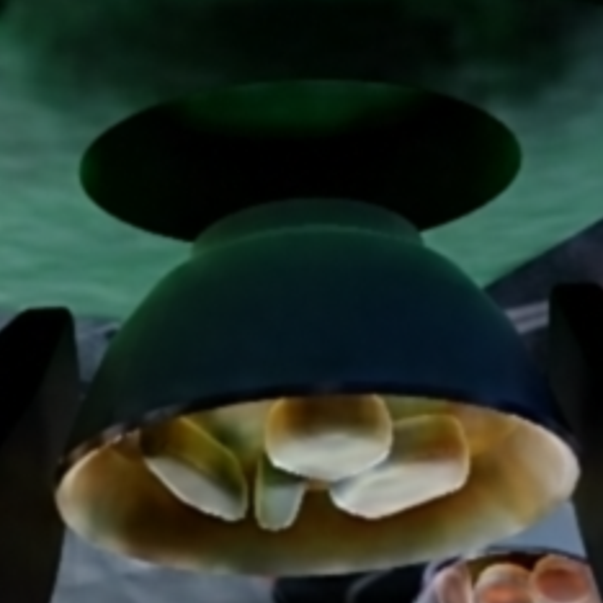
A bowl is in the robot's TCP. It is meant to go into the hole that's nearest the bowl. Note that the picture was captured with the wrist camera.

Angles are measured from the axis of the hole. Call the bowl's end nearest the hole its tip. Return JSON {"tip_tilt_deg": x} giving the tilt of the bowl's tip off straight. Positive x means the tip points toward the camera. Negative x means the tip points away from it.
{"tip_tilt_deg": -8}
